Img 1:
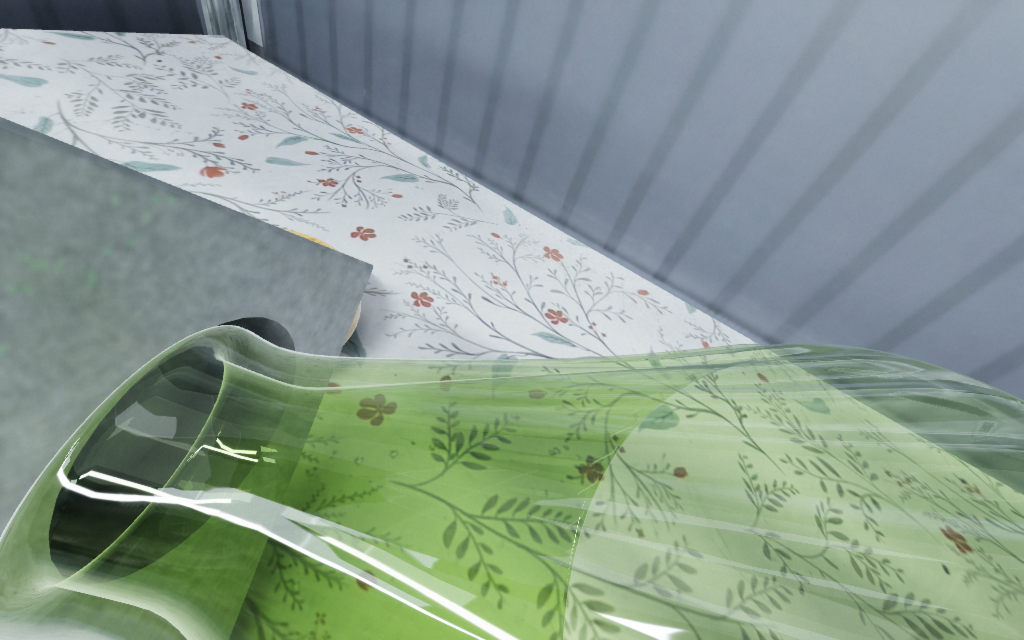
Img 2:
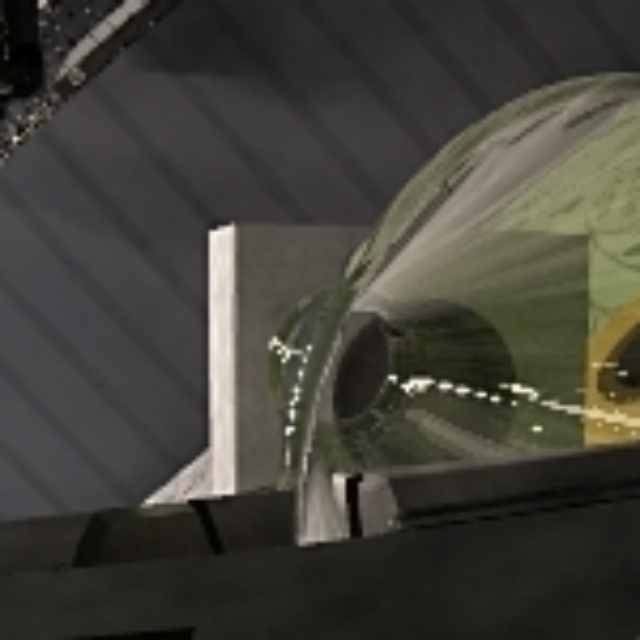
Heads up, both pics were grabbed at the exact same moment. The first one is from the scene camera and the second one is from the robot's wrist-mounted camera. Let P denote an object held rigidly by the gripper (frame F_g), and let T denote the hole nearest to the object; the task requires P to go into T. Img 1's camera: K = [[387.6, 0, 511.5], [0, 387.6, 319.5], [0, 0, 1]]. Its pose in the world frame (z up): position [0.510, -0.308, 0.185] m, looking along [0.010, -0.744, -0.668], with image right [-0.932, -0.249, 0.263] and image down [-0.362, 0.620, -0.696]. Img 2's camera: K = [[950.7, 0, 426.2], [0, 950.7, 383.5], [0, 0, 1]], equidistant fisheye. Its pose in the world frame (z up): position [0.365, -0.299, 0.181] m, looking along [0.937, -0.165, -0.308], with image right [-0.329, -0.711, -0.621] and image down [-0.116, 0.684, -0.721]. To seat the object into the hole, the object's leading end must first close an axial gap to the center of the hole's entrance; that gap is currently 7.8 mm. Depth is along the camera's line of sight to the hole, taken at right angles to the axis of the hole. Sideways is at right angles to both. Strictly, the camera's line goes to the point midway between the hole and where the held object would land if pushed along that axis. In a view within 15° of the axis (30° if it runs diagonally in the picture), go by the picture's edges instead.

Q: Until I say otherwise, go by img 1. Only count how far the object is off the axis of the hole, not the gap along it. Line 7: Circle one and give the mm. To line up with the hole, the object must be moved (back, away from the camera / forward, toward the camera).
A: Back, away from the camera, 22.5 mm
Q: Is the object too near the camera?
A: Yes
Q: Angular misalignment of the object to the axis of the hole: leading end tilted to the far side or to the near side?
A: near side
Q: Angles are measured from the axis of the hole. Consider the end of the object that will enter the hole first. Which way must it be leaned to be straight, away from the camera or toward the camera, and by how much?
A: Away from the camera, 14°
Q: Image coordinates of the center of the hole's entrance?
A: (210, 436)
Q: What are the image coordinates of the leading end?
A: (143, 453)
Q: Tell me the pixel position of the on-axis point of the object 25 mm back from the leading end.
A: (376, 527)
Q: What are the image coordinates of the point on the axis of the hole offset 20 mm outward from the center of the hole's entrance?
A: (327, 482)
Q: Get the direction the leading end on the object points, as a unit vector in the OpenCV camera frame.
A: [-0.88, -0.42, -0.23]
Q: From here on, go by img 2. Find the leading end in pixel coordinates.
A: (336, 363)
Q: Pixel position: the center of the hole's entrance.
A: (428, 396)
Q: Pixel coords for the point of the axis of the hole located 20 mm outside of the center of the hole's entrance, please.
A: (463, 410)
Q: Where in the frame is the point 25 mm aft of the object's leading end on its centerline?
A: (404, 388)
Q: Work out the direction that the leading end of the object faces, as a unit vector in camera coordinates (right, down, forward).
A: [-0.54, -0.18, 0.82]
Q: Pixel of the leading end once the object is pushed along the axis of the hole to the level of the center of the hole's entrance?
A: (327, 359)
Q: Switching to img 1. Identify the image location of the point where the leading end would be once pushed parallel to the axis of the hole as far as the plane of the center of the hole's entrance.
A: (73, 425)
